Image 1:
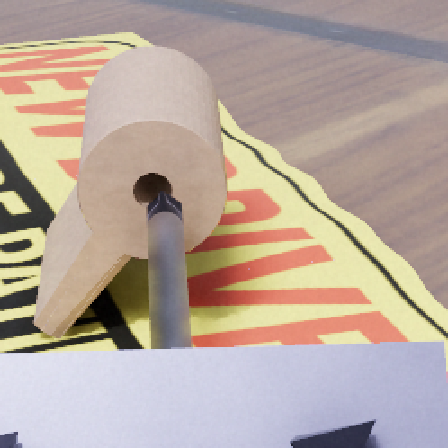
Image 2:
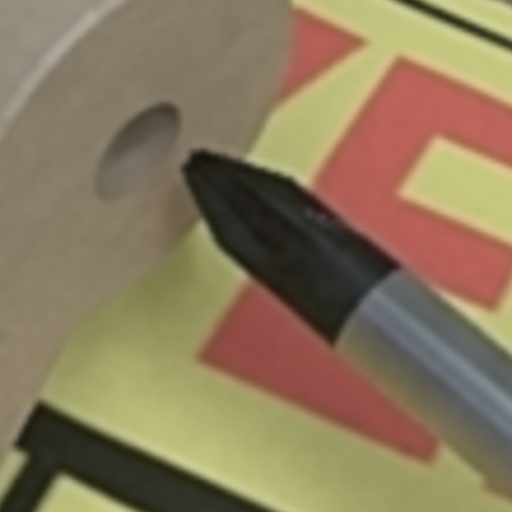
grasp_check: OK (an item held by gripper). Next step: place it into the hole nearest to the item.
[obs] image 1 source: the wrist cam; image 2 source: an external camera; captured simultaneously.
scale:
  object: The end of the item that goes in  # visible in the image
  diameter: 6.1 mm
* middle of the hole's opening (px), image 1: [152, 191]
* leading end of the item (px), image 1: [163, 195]
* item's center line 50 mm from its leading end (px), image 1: [169, 327]
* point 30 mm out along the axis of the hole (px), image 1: [153, 255]
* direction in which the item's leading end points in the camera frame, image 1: [-0.08, -0.43, 0.90]
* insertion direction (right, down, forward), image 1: [-0.08, -0.39, 0.92]
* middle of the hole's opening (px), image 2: [137, 152]
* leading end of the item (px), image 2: [191, 158]
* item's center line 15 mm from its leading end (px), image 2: [385, 322]
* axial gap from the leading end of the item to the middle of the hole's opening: 3 mm
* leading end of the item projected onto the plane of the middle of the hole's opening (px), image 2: [161, 134]
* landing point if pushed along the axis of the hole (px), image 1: [163, 190]
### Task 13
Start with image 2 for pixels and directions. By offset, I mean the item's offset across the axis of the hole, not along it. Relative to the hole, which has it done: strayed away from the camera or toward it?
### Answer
away
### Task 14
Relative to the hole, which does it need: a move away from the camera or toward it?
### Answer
toward
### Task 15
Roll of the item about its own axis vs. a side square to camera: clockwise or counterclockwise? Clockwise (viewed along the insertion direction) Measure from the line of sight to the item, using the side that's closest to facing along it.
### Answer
counterclockwise
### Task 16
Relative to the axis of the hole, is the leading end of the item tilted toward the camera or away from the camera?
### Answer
toward
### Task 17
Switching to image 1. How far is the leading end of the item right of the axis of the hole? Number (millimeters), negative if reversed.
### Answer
2
